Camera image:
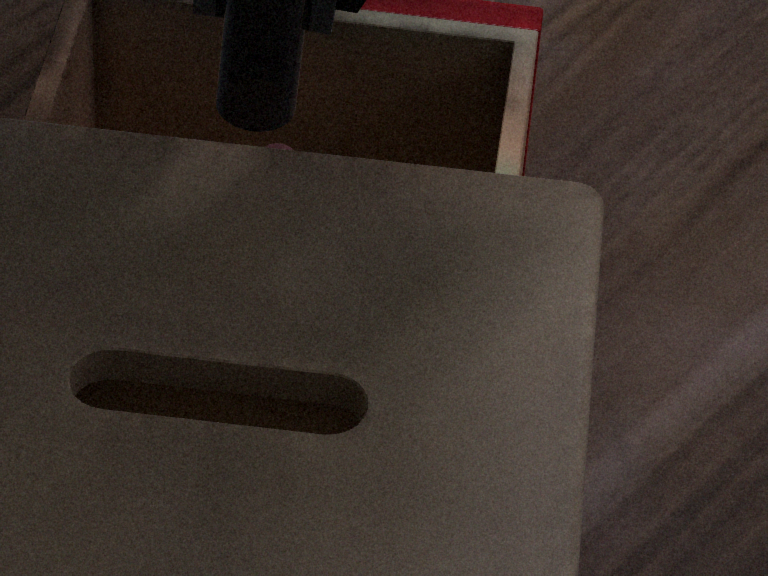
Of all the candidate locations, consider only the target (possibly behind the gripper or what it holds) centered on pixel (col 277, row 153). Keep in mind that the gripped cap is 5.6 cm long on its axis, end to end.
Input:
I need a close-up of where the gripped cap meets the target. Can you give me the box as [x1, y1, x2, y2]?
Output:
[150, 0, 400, 250]
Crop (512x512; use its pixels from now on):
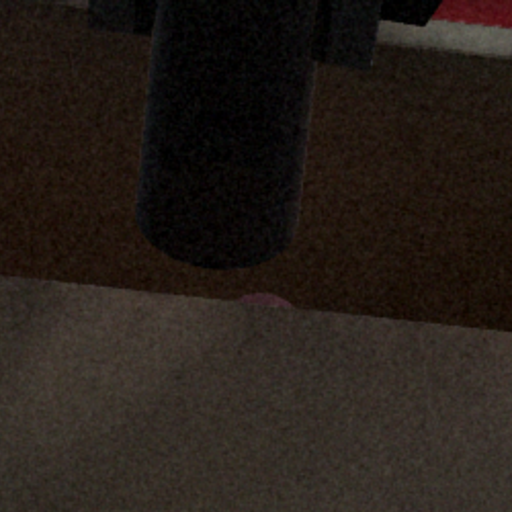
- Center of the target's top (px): (261, 315)
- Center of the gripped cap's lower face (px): (216, 214)
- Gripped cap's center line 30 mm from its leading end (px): (238, 9)
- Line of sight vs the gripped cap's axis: 48°
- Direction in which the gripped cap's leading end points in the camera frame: [-0.11, 0.70, 0.71]
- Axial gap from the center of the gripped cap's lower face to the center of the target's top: 15.2 mm
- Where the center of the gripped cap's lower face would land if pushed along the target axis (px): (213, 314)
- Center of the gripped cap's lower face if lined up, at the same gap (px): (264, 214)
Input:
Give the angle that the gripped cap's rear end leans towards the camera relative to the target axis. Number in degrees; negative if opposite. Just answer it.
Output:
1
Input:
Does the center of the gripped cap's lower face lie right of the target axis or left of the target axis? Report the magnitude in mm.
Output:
Left, 5.4 mm
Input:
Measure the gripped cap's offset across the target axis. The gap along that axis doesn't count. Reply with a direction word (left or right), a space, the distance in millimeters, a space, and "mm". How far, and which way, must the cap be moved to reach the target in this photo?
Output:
right 5.4 mm
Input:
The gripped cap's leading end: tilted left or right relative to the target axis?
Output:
Left
